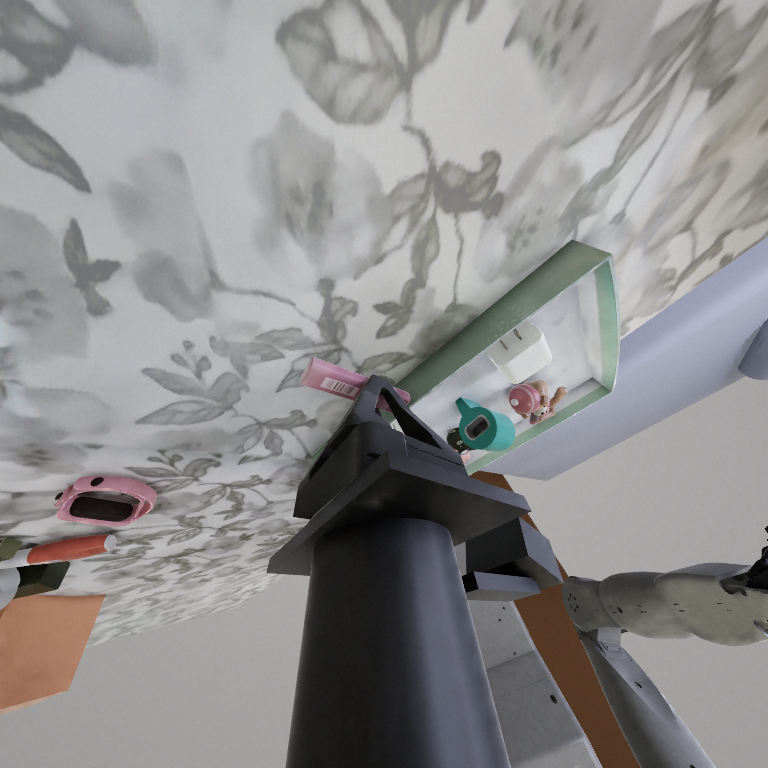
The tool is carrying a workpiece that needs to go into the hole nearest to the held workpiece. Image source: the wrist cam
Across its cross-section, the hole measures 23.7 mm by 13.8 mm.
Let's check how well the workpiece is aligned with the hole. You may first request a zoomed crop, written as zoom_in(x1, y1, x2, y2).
zoom_in(270, 300, 510, 540)
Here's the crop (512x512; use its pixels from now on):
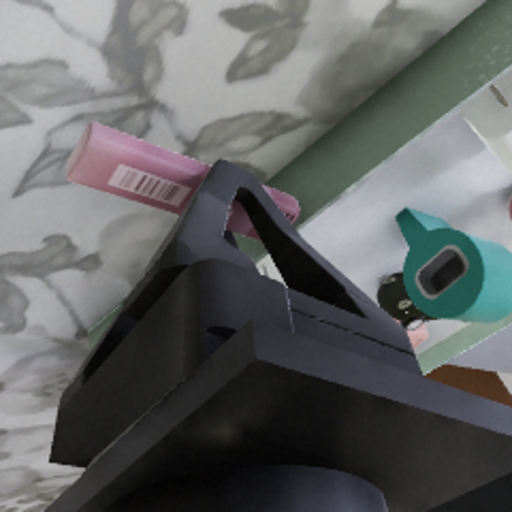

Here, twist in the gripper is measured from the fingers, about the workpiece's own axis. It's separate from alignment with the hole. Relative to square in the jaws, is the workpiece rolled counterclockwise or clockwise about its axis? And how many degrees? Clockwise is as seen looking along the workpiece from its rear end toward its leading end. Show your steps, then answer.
Across its leading end, its midline runs from (270, 237) to (300, 204)
Square in the fingers, that would run from (270, 237) to (300, 204)
So it's rolled about 0°
Answer: 0°

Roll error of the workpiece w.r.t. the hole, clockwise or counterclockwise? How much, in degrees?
clockwise, 2°

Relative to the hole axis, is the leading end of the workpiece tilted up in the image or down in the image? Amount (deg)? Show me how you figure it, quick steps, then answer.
Leading end at (285, 221)
50 mm back along its center line: (166, 180)
If it were straight, that would be at (168, 193)
The difference has a component of 12.3 px up in the image
At about 3.11 px/mm, that's 12.3 / 3.11 = 4.0 mm
Its rear end leans asin(4.0 / 50) = 5° that way, so its leading end points down in the image
Answer: down, 5°

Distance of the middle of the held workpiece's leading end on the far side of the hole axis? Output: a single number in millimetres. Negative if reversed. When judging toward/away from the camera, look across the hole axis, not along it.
8.5

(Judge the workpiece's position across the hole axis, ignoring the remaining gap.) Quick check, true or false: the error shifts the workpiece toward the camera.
False

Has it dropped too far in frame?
No

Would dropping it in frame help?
Yes

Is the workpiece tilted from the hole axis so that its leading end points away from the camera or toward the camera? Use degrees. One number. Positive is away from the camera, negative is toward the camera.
-5

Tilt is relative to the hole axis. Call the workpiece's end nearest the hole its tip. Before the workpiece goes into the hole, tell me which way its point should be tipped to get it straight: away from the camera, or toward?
Away
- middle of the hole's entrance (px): (440, 272)
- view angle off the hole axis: 32°
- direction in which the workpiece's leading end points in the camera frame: [0.81, 0.31, 0.49]
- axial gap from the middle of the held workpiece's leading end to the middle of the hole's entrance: 91.0 mm
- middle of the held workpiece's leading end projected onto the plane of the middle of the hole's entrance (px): (427, 255)
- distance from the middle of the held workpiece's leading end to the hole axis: 10.6 mm
